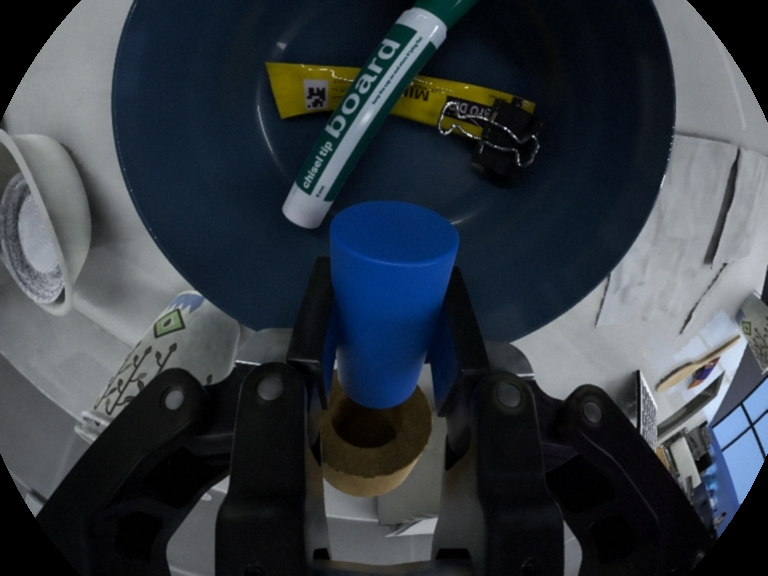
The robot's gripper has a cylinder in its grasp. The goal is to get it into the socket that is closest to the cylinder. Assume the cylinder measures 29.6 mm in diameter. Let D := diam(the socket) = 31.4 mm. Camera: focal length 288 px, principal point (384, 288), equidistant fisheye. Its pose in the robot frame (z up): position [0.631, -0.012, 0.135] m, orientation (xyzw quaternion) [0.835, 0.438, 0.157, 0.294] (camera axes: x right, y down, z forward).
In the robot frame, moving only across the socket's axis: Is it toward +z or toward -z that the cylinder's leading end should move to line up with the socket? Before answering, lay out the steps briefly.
Move to the right ≈ -2.7 mm, along [0.63, 0.77, 0.07]
Move away from the viewer ≈ -5.3 mm, along [0.04, 0.05, -1.00]
z: -2.7 × 0.07 + -5.3 × -1.0 = 5.1 mm
Answer: +z
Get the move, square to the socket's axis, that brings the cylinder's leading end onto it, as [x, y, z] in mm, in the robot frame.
[-1.9, -2.3, 5.1]
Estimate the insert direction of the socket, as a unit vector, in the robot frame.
[0.78, -0.63, 0.00]
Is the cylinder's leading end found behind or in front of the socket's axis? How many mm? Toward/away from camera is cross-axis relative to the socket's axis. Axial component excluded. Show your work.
Leading end at (378, 373), socket at (367, 414)
Gap along the axis ≈ 24.8 mm
Pushed straight in, it lands at (374, 404)
Its miss has a component of 10.6 px away from the viewer
Scale that way ≈ 2.0 px/mm
Offset = 10.6 / 2.0 = 5.3 mm
Answer: 5.3 mm behind
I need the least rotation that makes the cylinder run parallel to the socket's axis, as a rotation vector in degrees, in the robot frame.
[-1, -1, 0]
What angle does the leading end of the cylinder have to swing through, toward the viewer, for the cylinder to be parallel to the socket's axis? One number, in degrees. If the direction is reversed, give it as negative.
2
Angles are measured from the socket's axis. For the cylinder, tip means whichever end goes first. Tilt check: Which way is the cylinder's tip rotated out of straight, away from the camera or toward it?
The tip is rotated 2° away from the camera.
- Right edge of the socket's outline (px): (403, 417)
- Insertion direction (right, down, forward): [-0.08, 0.78, 0.63]
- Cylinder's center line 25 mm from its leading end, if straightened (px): (383, 328)
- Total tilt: 2°
